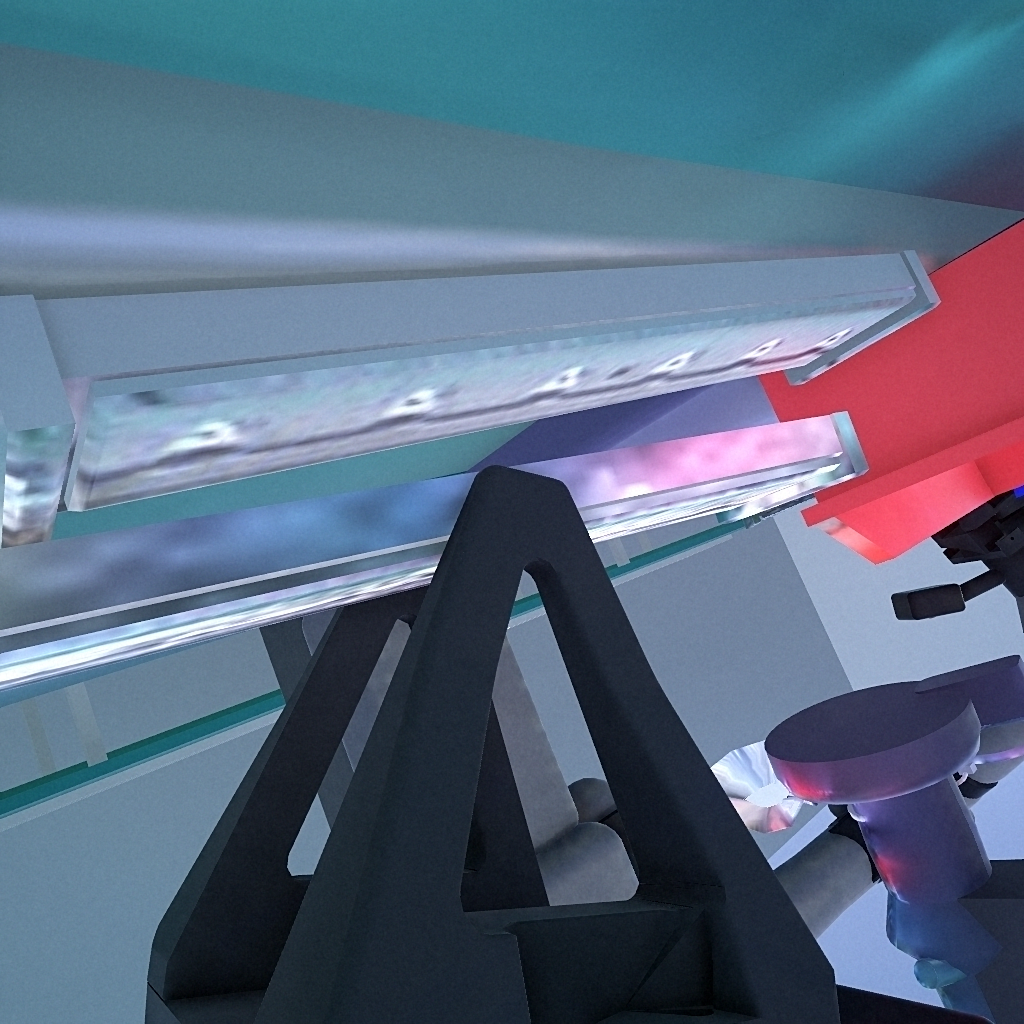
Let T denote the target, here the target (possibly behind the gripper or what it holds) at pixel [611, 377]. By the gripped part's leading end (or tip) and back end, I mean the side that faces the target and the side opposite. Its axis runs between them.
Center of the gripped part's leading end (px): x=445, y=503
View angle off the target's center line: 76°
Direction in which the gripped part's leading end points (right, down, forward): [-0.29, -0.95, 0.14]
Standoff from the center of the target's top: 9.7 mm
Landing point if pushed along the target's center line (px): x=424, y=452
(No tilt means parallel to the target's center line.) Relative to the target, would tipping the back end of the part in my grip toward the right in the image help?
Yes
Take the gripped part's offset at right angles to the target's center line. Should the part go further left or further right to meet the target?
right
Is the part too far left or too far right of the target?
left
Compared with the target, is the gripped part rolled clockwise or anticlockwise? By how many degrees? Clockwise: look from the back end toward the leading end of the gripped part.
Anticlockwise, 1°
